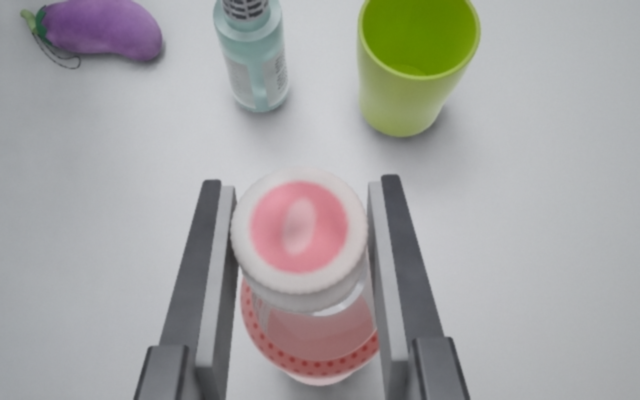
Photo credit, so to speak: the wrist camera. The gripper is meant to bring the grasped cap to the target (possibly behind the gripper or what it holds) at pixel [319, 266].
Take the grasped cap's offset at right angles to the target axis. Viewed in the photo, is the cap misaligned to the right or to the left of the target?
Left

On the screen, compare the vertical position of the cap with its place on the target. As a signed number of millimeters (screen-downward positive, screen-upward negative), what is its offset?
+5.5 mm

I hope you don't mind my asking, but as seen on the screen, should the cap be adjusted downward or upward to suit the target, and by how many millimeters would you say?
Upward, 5.5 mm

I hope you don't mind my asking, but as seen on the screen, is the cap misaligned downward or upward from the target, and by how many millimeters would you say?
Downward, 5.5 mm

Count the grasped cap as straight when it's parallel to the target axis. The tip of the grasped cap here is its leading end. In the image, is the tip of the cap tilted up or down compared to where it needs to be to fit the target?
down

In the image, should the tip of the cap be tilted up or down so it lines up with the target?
up

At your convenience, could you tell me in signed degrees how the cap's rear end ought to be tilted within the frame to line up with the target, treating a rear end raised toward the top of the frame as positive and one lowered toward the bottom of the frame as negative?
-4°
